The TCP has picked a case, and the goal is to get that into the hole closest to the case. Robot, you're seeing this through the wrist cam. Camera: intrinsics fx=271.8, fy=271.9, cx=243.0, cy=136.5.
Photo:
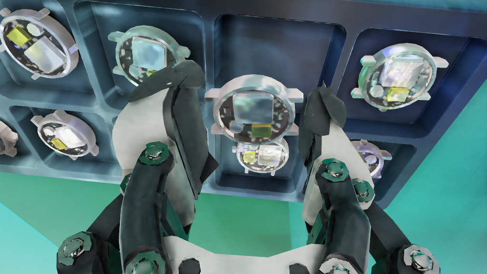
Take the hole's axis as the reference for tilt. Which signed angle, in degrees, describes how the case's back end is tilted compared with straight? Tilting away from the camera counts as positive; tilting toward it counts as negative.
+4°
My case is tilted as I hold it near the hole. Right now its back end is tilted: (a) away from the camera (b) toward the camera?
a
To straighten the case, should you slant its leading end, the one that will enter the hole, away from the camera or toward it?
away
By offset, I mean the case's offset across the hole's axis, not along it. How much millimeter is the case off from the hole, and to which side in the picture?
8.4 mm to the left
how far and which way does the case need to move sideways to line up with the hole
8.4 mm right
